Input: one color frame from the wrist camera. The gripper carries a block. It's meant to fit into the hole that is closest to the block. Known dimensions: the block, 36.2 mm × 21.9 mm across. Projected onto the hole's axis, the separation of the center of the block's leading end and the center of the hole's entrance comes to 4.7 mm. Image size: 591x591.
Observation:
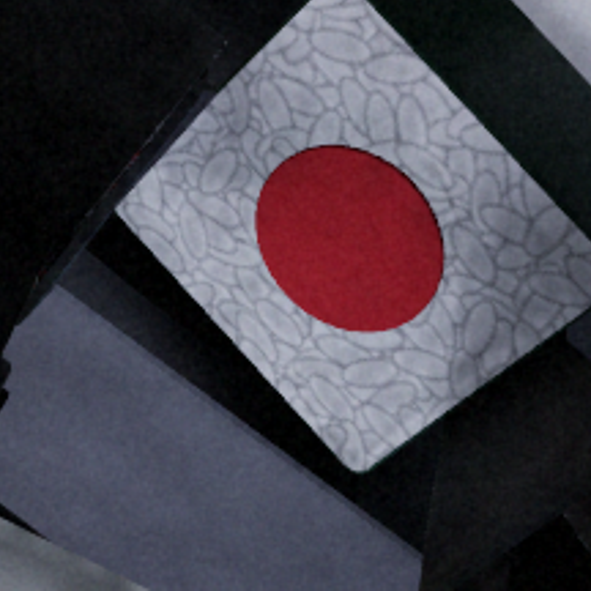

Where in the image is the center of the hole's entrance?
(229, 272)
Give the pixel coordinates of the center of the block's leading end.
(275, 294)
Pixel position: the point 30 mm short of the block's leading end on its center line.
(471, 124)
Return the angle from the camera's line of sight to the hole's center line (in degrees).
55 degrees
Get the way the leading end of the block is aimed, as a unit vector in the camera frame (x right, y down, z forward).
[-0.59, 0.59, 0.56]
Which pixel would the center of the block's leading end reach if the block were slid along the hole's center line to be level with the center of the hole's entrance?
(245, 317)
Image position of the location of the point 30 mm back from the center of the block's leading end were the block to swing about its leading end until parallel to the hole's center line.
(486, 129)
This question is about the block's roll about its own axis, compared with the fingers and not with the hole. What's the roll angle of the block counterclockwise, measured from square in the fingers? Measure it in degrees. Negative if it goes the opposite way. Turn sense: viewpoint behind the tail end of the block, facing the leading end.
-14
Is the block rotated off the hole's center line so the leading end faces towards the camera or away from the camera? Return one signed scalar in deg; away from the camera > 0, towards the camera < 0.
3
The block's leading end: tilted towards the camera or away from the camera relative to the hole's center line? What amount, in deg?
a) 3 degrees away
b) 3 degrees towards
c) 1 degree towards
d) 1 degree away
a
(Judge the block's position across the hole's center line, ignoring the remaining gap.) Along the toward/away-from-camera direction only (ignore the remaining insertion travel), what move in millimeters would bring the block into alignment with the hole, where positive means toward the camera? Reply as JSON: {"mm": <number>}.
{"mm": -2.8}
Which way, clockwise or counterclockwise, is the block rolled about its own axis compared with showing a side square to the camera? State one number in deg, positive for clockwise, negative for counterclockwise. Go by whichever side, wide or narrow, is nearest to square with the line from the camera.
-3
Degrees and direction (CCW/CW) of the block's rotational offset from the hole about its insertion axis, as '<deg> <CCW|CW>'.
20 CW
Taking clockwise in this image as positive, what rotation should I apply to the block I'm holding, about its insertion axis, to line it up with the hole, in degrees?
-20°
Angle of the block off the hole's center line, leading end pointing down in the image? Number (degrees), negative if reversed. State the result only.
2
